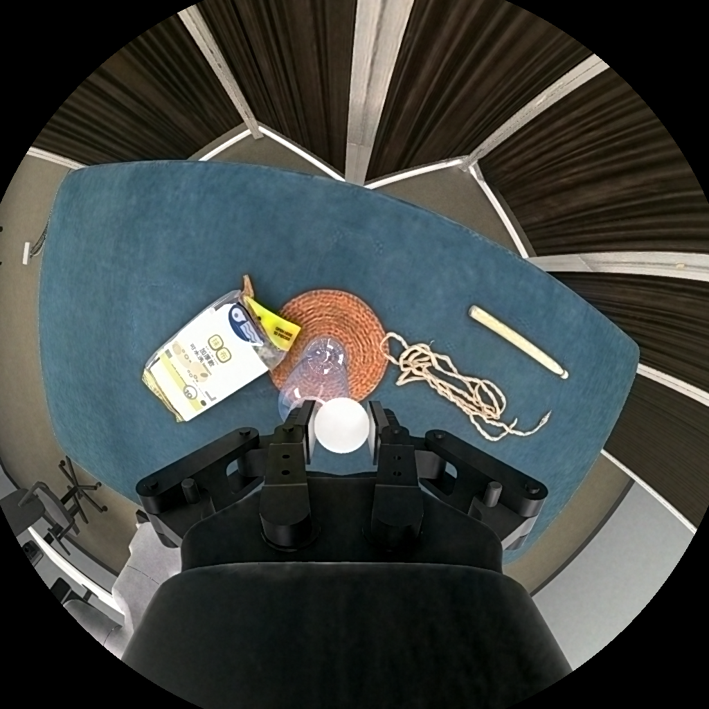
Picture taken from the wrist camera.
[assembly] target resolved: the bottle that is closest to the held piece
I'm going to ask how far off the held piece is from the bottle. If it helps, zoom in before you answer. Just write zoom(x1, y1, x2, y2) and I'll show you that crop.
zoom(260, 330, 440, 510)
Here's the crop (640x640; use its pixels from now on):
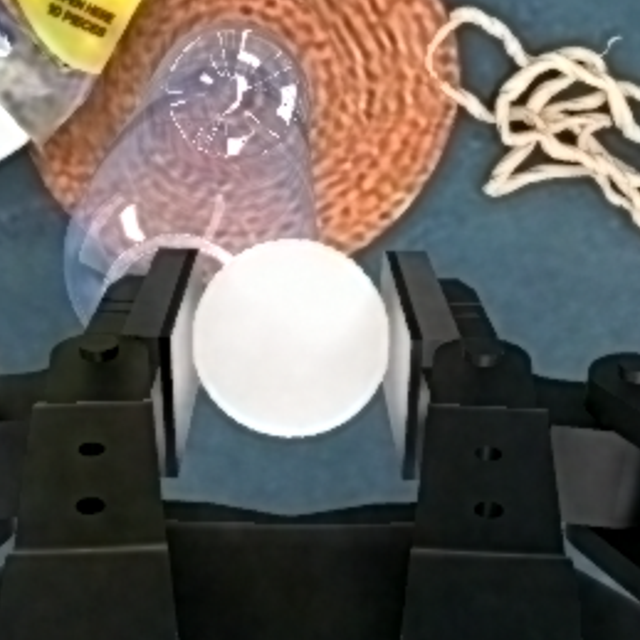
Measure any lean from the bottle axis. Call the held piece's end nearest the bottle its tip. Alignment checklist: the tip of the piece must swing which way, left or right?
left
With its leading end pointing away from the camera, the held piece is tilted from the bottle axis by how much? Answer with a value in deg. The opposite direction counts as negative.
20
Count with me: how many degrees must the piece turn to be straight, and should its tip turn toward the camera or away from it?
20 degrees, toward the camera.
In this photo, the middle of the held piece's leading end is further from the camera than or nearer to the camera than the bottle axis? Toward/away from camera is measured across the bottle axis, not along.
nearer
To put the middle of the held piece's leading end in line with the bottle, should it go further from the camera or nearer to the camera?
further
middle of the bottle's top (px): [179, 308]
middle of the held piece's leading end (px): [291, 332]
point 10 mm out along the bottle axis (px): [173, 333]
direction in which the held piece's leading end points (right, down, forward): [-0.04, 0.10, 0.99]
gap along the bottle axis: 23 mm
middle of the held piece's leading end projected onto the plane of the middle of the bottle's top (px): [291, 273]
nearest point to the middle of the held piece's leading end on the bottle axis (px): [166, 369]
